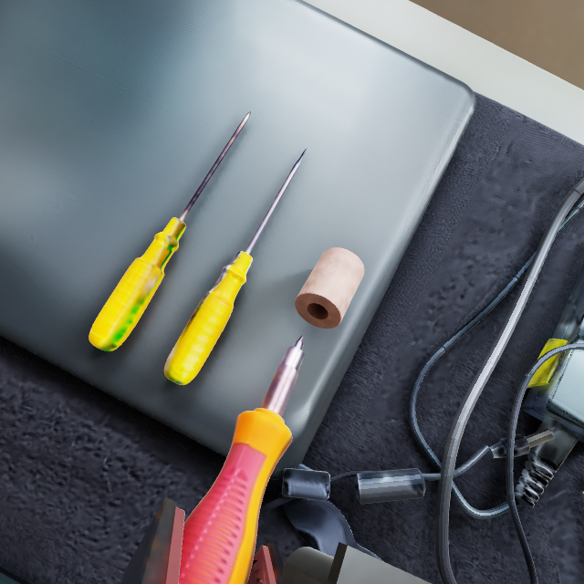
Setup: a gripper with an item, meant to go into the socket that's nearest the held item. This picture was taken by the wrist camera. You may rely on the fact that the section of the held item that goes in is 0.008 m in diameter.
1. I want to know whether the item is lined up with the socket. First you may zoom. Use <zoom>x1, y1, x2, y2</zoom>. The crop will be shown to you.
<zoom>210, 270, 390, 450</zoom>
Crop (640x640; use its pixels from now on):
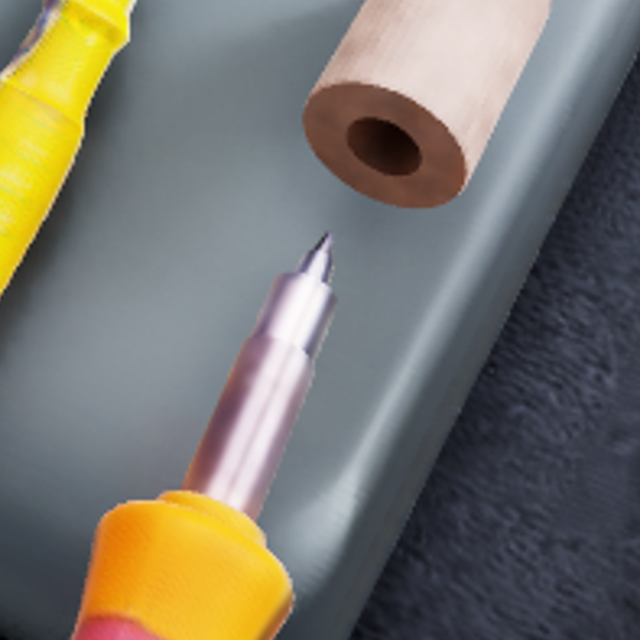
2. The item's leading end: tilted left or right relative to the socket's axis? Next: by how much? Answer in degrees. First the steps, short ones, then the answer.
Leading end at (329, 234)
30 mm back along its center line: (230, 476)
If it were straight, that would be at (205, 461)
The difference has a component of 28.6 px right
At about 10.37 px/mm, that's 28.6 / 10.37 = 2.8 mm
Its rear end leans asin(2.8 / 30) = 5° that way, so its leading end points left
So: left, 5 degrees
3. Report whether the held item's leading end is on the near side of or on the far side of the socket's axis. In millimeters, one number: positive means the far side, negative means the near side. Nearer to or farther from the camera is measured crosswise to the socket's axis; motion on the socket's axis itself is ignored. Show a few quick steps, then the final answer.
Leading end at (329, 234), socket at (383, 147)
Gap along the axis ≈ 16.5 mm
Pushed straight in, it lands at (387, 128)
Its miss has a component of 18.2 px to the near side
Scale that way ≈ 5.3 px/mm
Offset = 18.2 / 5.3 = 3.4 mm
So: -3.4
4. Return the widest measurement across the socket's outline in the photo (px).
82 px
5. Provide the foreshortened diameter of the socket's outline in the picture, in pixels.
49 px
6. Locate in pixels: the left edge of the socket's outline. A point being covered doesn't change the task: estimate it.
(347, 127)
